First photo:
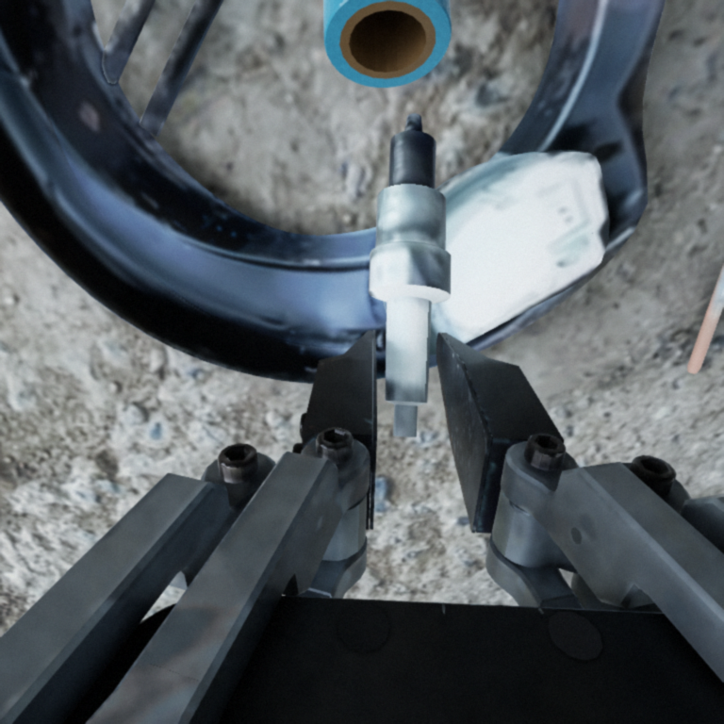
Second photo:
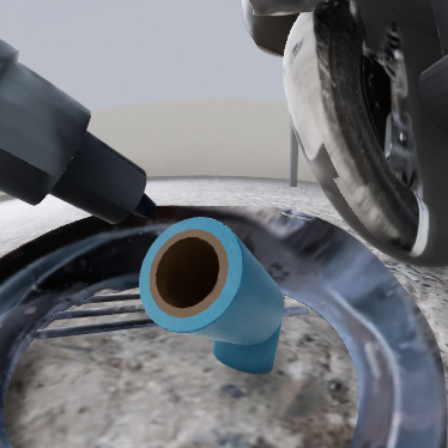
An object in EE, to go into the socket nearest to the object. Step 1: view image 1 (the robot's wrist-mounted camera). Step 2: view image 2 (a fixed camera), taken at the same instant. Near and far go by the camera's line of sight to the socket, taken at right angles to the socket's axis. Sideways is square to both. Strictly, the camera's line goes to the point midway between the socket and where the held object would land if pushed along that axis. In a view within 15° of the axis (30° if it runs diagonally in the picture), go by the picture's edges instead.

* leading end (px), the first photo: [414, 117]
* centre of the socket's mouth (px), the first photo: [387, 43]
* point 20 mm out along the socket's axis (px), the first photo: [389, 105]
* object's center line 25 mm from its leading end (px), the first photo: [411, 205]
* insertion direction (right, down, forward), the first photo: [-0.03, -0.99, 0.13]
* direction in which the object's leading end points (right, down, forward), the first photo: [0.03, -0.99, 0.10]
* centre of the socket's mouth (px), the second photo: [185, 271]
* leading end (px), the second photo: [150, 210]
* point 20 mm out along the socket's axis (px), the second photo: [143, 247]
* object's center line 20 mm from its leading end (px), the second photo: [74, 163]
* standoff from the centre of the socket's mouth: 28.5 mm
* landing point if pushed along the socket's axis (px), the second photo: [209, 255]
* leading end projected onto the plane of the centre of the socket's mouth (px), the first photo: [409, 24]
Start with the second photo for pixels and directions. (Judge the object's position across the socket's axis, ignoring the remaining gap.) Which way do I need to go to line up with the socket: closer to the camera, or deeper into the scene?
Deeper into the scene.
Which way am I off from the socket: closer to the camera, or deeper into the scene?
Closer to the camera.
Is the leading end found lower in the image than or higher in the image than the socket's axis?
higher
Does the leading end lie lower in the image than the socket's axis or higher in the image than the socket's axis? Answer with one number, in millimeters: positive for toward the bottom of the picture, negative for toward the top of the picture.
-8.0
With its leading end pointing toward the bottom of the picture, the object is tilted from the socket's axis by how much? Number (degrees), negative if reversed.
-3
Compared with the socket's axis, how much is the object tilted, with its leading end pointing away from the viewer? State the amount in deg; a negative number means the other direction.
-3
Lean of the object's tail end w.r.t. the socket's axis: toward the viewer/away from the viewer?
away
